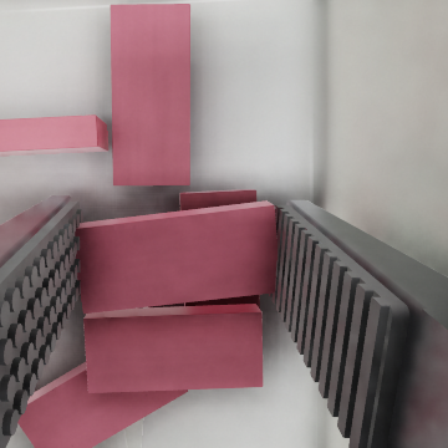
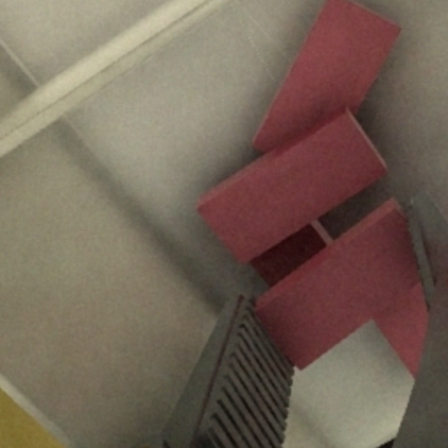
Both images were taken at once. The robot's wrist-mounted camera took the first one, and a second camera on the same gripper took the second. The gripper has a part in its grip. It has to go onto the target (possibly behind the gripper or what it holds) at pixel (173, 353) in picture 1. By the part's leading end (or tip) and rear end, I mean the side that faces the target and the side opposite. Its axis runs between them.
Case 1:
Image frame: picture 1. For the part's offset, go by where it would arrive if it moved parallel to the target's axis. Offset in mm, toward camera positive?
26.5 mm
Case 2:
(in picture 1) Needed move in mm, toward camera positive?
-26.5 mm
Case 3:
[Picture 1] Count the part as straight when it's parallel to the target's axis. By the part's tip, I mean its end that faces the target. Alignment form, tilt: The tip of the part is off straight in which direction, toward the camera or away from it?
The tip is off straight by 5° toward the camera.
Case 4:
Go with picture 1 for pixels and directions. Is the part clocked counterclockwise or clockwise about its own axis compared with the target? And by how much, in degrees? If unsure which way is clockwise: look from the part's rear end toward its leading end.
5° counterclockwise
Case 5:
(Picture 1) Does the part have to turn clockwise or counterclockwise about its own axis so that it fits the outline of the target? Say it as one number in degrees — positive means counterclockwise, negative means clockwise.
-5
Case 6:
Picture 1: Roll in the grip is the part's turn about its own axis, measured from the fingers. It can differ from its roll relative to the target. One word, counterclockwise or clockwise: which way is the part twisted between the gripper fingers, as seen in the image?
counterclockwise
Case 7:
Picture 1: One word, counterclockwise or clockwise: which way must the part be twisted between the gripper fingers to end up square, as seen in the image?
clockwise
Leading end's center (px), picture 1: (175, 252)
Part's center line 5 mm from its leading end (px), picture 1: (176, 258)
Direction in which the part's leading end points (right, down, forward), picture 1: [0.01, -0.19, 0.98]
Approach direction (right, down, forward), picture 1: [0.01, -0.11, 0.99]
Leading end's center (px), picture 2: (346, 276)
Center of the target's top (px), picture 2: (293, 191)
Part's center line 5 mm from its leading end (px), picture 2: (346, 286)
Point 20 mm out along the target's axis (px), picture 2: (292, 229)
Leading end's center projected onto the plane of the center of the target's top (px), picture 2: (345, 268)
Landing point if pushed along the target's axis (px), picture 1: (175, 250)
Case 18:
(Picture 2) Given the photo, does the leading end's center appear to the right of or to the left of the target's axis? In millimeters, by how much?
12.3 mm right
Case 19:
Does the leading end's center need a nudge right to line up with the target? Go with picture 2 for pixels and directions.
No
